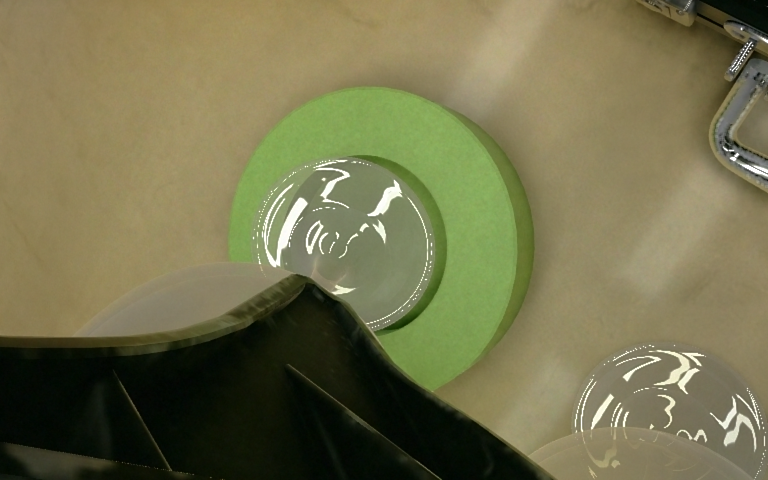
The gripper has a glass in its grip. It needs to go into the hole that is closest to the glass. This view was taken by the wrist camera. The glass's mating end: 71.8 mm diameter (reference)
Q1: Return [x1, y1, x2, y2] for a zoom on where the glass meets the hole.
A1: [210, 100, 520, 410]
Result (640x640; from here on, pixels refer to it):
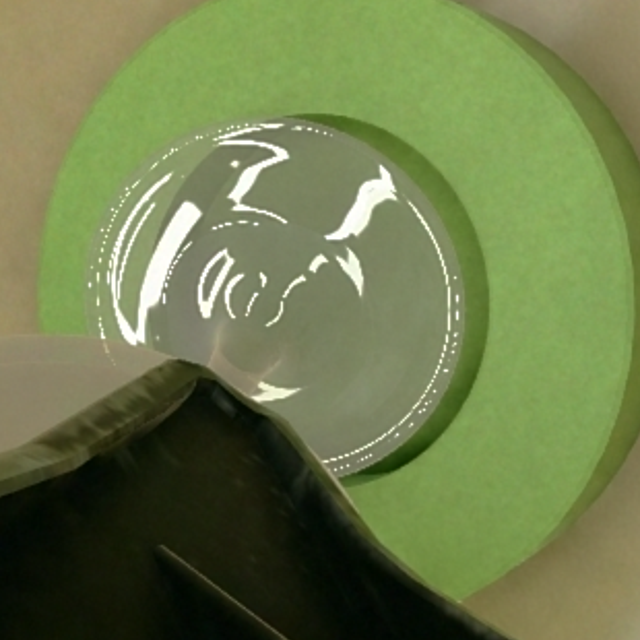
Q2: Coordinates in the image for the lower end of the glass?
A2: (274, 303)
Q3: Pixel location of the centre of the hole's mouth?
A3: (310, 302)
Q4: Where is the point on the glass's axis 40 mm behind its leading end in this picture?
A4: (230, 377)
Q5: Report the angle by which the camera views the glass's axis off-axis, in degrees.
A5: 20.7 degrees
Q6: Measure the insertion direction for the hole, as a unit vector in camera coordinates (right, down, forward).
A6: [0.39, -0.04, 0.92]
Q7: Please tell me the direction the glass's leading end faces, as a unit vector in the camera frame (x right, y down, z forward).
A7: [0.13, -0.30, 0.95]
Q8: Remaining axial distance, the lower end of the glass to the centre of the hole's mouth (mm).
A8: 16 mm
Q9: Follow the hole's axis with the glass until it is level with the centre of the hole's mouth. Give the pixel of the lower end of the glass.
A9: (310, 298)
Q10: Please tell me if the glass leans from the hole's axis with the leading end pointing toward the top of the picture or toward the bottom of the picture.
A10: Up
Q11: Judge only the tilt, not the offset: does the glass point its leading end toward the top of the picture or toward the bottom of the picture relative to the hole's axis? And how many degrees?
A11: Up, 16.4 degrees
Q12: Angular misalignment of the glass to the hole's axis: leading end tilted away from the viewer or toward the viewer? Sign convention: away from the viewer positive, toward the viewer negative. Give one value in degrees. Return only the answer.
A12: 13.5
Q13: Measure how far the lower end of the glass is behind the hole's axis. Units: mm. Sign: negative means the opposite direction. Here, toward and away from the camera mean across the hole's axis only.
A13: 0
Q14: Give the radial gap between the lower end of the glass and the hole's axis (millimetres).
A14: 1 mm
